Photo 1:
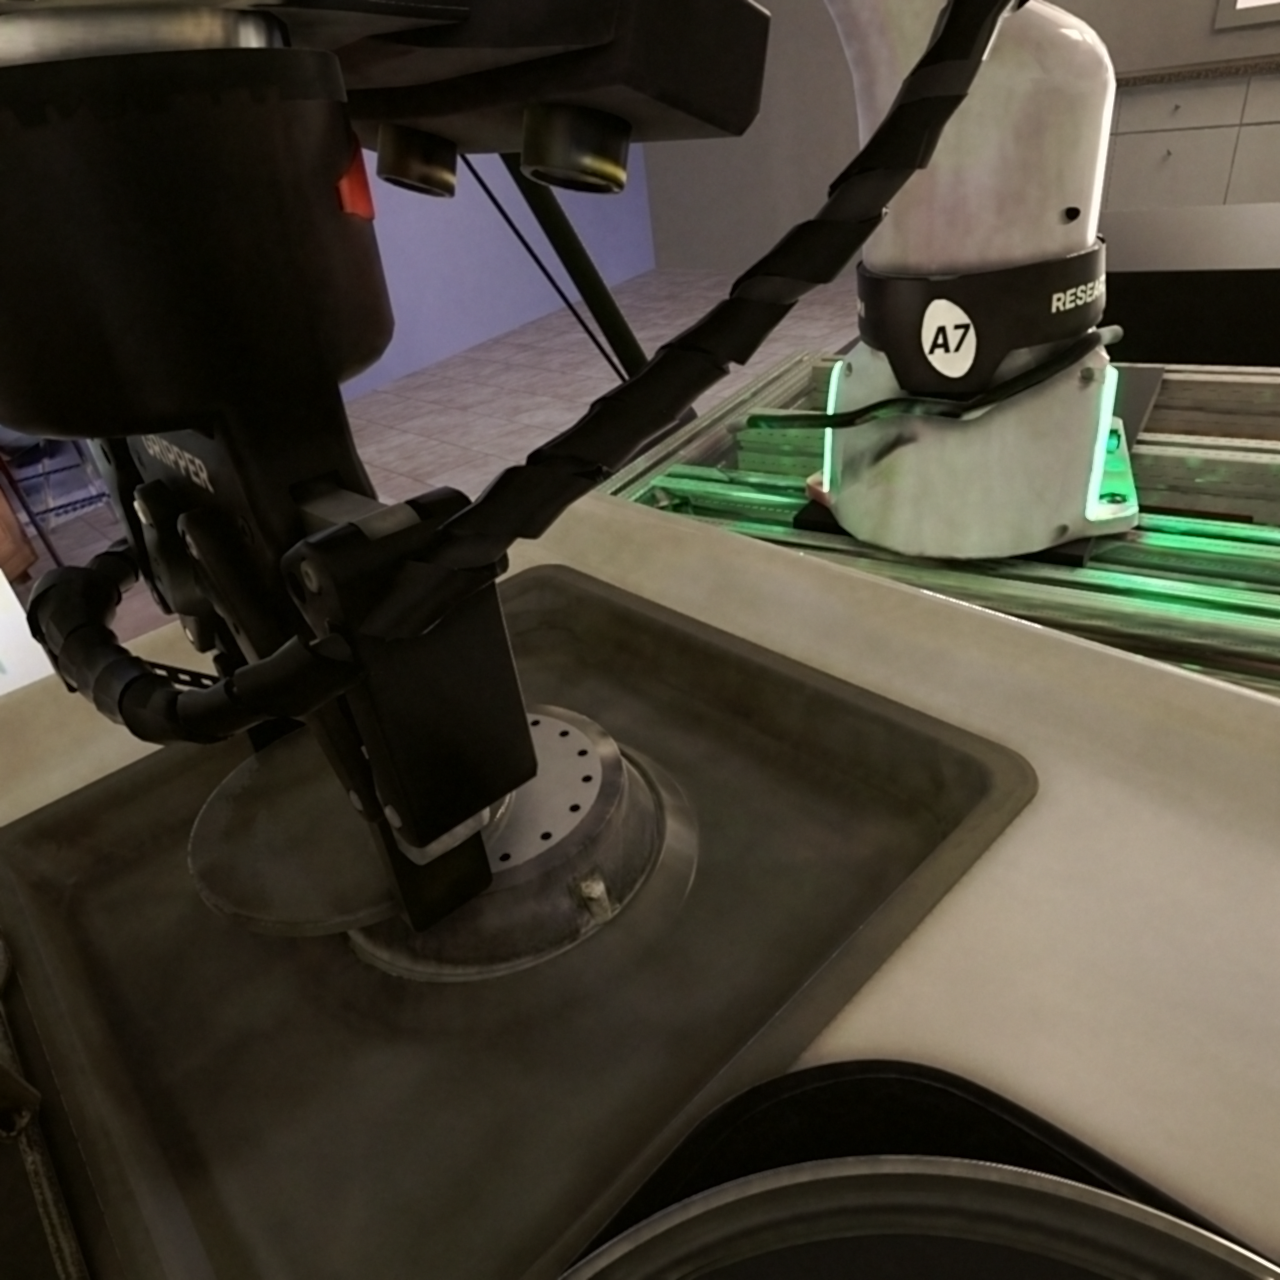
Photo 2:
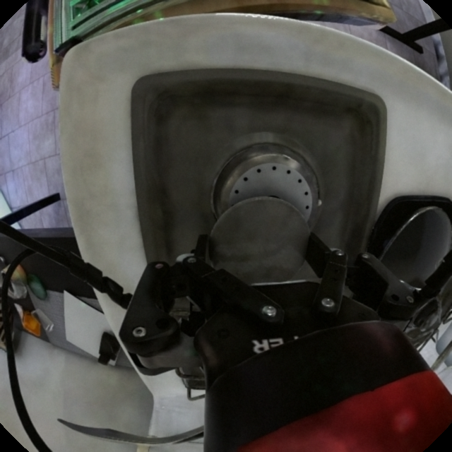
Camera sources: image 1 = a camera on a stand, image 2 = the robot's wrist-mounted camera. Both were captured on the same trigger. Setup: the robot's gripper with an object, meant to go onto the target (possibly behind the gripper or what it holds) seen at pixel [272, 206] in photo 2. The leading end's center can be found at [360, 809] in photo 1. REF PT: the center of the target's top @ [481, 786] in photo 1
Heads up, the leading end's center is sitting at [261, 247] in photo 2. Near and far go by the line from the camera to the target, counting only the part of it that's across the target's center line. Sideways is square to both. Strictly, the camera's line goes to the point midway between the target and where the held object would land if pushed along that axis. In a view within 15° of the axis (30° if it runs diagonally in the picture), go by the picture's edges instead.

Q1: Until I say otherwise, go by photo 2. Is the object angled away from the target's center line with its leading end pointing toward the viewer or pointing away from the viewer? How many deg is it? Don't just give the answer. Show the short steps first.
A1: If it were straight, the object would be seen about 30° from end-on
It's seen about 29° from end-on
Its tail end leans 30 - 29 = 1° toward the viewer, so its leading end points away from the viewer
So: 1° away

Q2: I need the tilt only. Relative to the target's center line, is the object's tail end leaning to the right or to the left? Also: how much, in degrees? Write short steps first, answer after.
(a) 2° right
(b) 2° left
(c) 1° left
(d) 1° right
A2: Leading end at [261, 247]
10 mm back along its center line: [263, 253]
If it were straight, that would be at [263, 253]
The difference has a component of 0.5 px to the right
At about 1.34 px/mm, that's 0.5 / 1.34 = 0.4 mm
Its tail end leans asin(0.4 / 10) = 2° that way, so its leading end points to the left
So: a

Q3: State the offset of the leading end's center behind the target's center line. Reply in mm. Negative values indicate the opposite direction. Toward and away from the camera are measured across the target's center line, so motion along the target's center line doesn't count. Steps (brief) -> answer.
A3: Photo 2: leading end at [261, 247], target at [272, 206]
Photo 1: leading end at [360, 809], target at [481, 786]
Let g be the gap along the axis, d the offset away from photo 2's camera, and s the offset to the right in photo 2
s ≈ -21.6 mm
In photo 2 it looks 20.8 mm out along the axis: 0.36 g + 0.92 d + 0.17 s = 20.8
In photo 1 it looks 3.9 mm out along the axis: 0.78 g - 0.49 d - 0.39 s = 3.9
Solving: g = 8.8 mm, d = 23.2 mm
So: 23.2

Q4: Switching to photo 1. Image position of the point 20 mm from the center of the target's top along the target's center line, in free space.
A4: [465, 730]

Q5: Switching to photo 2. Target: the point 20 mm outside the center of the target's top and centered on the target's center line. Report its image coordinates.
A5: [278, 215]

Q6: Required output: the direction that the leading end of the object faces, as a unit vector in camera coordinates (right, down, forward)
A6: [-0.04, -0.36, 0.93]

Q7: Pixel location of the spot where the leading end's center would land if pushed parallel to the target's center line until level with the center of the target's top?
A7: [259, 242]

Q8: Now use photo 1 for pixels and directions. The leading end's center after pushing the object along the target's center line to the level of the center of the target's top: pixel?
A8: [369, 834]

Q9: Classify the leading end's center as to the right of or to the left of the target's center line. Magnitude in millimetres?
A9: 31.7 mm left

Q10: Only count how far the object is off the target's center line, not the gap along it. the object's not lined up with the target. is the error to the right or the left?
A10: to the left
